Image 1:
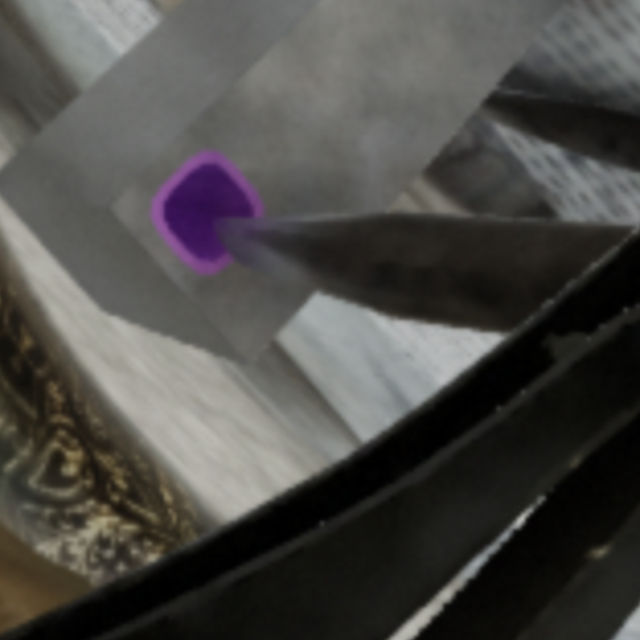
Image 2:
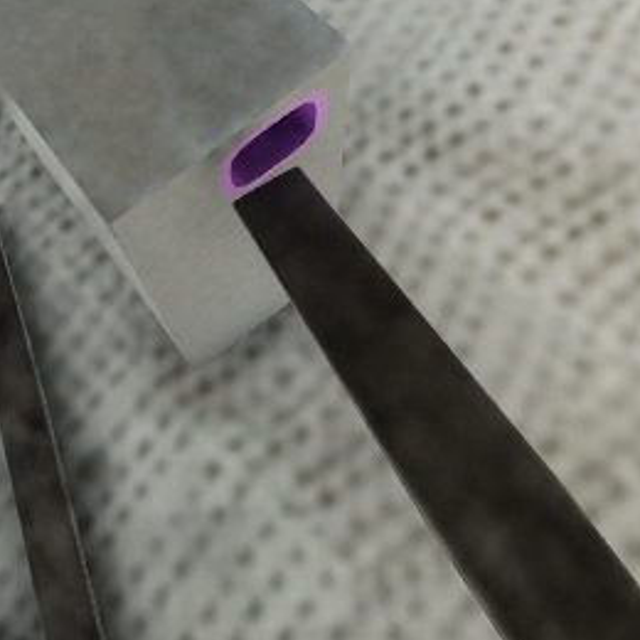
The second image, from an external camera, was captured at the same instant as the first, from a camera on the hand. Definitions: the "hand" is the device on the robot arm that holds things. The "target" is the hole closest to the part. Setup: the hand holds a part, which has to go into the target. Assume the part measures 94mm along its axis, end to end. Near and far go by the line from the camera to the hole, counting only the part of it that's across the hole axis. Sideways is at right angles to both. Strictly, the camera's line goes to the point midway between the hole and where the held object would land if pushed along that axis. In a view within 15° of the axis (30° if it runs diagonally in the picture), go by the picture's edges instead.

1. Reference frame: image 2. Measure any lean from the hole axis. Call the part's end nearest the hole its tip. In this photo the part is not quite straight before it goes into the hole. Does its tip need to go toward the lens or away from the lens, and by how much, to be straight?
Away from the lens, 5°

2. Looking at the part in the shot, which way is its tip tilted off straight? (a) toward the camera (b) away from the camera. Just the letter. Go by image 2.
a

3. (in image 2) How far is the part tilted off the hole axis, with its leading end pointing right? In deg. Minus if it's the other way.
8

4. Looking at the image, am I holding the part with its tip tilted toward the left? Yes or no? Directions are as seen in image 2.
No

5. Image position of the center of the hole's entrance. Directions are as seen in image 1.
(208, 212)

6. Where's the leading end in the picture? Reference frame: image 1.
(231, 242)

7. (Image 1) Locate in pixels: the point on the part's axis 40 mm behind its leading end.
(507, 275)

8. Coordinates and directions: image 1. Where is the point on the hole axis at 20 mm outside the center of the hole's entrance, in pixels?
(299, 226)

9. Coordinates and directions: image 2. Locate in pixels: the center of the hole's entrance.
(273, 146)

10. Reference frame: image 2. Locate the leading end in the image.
(265, 185)

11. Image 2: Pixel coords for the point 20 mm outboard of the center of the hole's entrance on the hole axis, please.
(461, 337)

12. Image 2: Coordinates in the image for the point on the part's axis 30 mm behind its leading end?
(529, 557)

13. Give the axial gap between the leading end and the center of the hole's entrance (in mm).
2.7 mm

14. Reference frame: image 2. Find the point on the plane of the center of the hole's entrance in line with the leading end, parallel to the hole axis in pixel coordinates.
(244, 163)

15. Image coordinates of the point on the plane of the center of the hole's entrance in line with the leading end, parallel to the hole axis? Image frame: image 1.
(220, 240)

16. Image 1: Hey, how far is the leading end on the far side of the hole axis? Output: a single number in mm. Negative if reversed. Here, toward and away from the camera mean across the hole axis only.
2.1

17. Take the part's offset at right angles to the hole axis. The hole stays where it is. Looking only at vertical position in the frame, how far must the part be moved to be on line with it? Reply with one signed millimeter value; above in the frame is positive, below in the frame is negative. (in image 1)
+2.8 mm
